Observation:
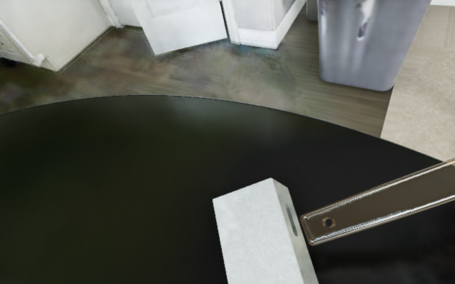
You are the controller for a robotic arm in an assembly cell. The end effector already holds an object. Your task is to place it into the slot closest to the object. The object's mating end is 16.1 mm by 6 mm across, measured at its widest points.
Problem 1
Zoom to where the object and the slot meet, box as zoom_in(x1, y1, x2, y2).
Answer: zoom_in(280, 144, 420, 284)
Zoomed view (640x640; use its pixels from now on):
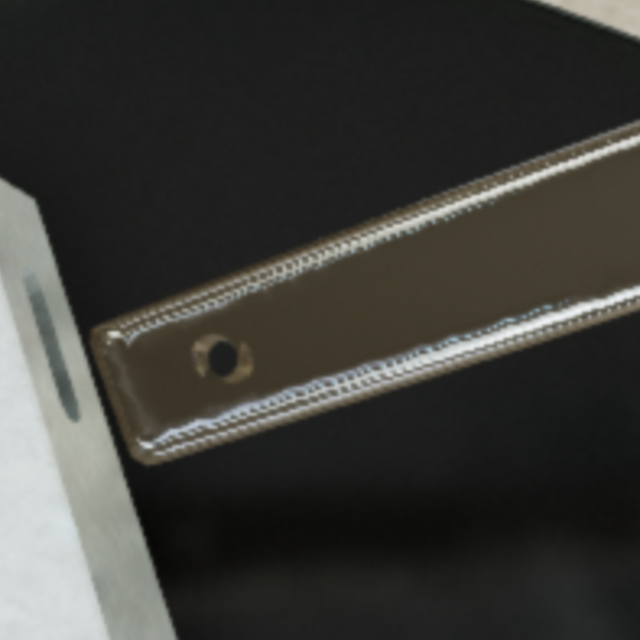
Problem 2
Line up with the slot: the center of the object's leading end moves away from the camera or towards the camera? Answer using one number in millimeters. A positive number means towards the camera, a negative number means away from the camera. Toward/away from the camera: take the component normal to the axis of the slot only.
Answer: 11.2
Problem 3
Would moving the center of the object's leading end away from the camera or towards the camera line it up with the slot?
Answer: towards
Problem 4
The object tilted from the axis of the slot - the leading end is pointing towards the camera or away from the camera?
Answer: away
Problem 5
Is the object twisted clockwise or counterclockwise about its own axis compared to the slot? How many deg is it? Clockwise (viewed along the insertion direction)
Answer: 1° clockwise
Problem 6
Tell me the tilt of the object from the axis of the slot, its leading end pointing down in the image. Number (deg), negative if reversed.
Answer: 4
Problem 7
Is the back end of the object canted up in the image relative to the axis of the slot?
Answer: yes
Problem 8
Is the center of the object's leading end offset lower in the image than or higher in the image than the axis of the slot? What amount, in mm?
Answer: 7.4 mm lower
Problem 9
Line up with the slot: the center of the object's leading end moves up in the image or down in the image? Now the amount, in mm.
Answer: 7.4 mm up
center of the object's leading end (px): (111, 398)
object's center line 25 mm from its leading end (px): (325, 321)
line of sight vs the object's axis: 71°
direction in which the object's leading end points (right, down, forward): [-0.78, 0.46, 0.43]
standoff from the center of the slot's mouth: 1.9 mm
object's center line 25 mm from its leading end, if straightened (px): (334, 334)
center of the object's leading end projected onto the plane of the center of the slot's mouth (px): (96, 402)
